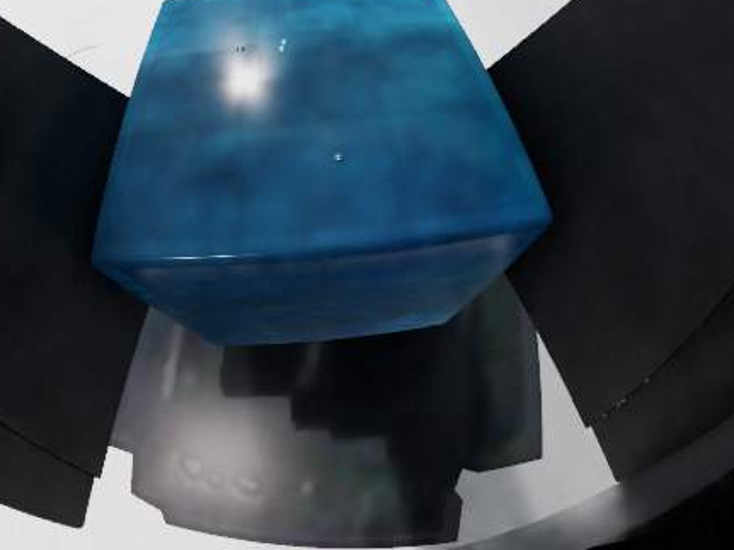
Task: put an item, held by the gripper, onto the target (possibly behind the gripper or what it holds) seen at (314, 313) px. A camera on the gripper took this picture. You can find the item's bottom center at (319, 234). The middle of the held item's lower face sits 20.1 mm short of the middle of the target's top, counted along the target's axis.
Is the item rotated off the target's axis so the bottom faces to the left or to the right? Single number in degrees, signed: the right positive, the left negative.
+1

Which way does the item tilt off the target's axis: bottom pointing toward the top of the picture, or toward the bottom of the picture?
Down

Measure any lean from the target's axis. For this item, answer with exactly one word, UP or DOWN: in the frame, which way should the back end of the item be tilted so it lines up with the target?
DOWN

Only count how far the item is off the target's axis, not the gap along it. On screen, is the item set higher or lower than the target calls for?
higher

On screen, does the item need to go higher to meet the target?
No

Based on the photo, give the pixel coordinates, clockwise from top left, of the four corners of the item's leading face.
(219, 157), (402, 140), (445, 324), (212, 346)

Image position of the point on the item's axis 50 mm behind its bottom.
(309, 110)

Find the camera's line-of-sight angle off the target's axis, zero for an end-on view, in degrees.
9°

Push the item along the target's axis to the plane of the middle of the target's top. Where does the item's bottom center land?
(320, 255)

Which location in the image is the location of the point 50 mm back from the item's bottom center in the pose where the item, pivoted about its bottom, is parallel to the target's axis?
(312, 129)
